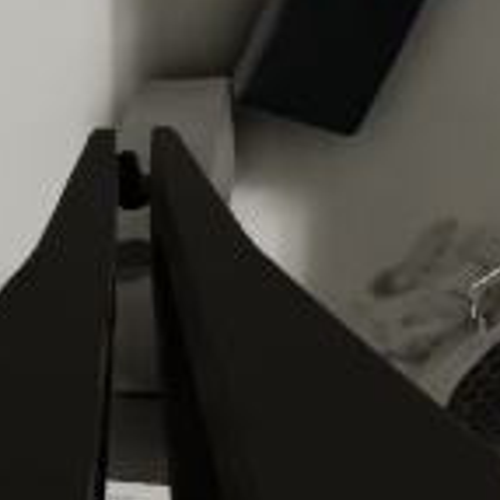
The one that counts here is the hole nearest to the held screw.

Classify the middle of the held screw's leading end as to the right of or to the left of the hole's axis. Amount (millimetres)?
right, 2.7 mm
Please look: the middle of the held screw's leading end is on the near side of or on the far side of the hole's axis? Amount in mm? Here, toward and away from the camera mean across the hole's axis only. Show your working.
Leading end at (134, 196), hole at (127, 259)
Gap along the axis ≈ 18.7 mm
Pushed straight in, it lands at (148, 284)
Its miss has a component of 28.3 px to the near side
Scale that way ≈ 3.94 px/mm
Offset = 28.3 / 3.94 = 7.2 mm
Answer: near side, 7.2 mm
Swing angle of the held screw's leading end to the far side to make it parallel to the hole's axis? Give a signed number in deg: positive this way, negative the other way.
-19
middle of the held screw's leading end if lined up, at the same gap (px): (112, 172)
